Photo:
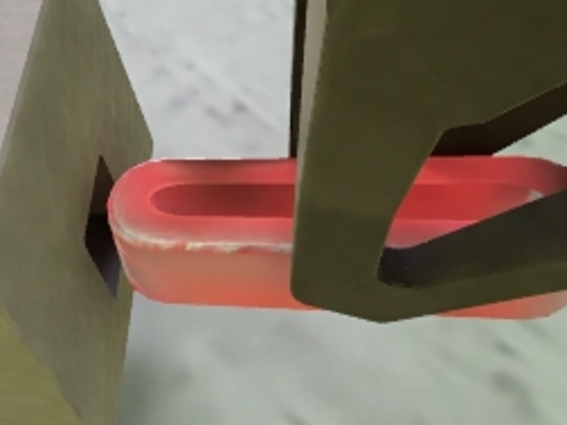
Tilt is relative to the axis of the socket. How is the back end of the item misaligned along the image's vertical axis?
Tilted down
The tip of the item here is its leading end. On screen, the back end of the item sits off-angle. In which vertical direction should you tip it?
Up
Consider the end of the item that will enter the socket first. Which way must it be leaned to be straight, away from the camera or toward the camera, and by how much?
Away from the camera, 6.2°
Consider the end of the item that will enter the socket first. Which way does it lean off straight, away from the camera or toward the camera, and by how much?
Toward the camera, 6.2°
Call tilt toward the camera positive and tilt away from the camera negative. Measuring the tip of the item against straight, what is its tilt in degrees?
+6.2°
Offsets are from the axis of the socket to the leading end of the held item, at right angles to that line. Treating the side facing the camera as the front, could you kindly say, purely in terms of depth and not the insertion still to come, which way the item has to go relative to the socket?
Toward the back
